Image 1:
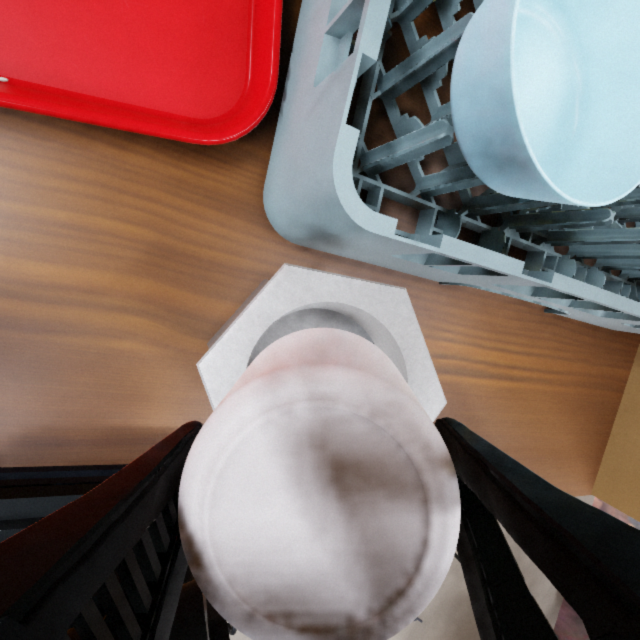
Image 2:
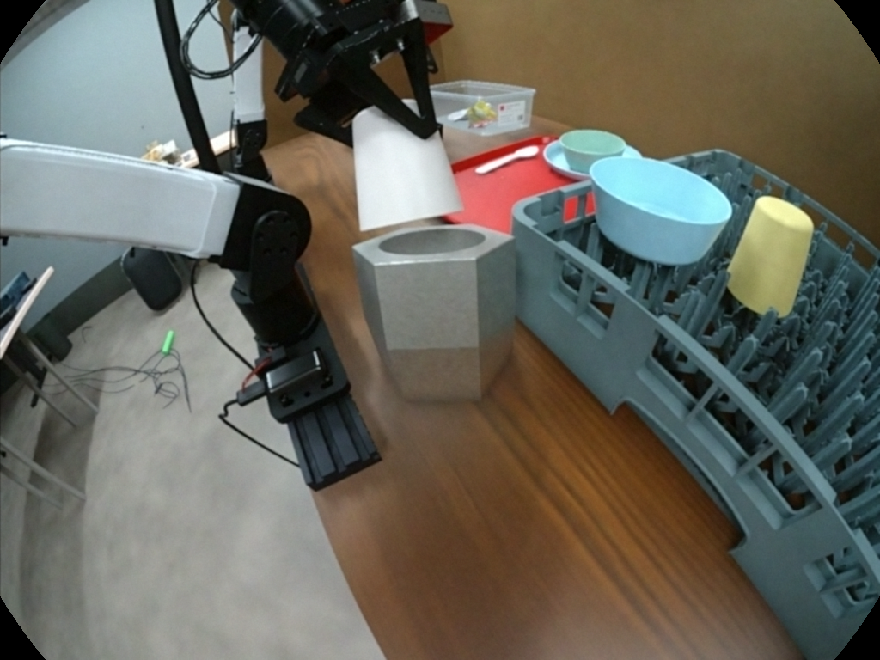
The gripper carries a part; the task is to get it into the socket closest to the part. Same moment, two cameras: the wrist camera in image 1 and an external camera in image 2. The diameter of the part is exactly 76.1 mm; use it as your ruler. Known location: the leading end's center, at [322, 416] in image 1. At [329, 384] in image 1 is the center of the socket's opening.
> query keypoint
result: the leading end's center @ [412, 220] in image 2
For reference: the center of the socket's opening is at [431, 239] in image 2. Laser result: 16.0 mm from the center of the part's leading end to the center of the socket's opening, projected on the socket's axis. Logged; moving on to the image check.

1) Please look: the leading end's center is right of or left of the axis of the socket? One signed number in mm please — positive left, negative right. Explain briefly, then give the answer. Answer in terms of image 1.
Leading end at [322, 416], socket at [329, 384]
Gap along the axis ≈ 16.0 mm
Pushed straight in, it lands at [316, 409]
Its miss has a component of 13.1 px left
Scale that way ≈ 2.07 px/mm
Offset = 13.1 / 2.07 = 6.3 mm
So: 6.3
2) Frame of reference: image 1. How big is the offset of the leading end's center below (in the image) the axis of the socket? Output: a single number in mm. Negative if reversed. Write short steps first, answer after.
Leading end at [322, 416], socket at [329, 384]
Gap along the axis ≈ 16.0 mm
Pushed straight in, it lands at [316, 409]
Its miss has a component of 24.0 px down in the image
Scale that way ≈ 2.13 px/mm
Offset = 24.0 / 2.13 = 11.3 mm
So: 11.3
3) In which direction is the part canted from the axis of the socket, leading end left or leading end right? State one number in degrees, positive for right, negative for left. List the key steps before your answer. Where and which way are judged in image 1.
Leading end at [322, 416]
50 mm back along its center line: [320, 455]
If it were straight, that would be at [353, 454]
The difference has a component of 31.7 px left
At about 3.4 px/mm, that's 31.7 / 3.4 = 9.3 mm
Its rear end leans asin(9.3 / 50) = 11° that way, so its leading end points right
So: 11
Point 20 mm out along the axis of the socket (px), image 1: [338, 391]
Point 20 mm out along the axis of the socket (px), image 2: [429, 213]
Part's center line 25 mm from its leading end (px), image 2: [405, 187]
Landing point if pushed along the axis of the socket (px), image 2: [414, 241]
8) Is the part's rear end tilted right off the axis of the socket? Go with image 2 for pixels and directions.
No
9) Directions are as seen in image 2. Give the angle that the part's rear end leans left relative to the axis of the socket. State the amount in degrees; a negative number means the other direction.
6
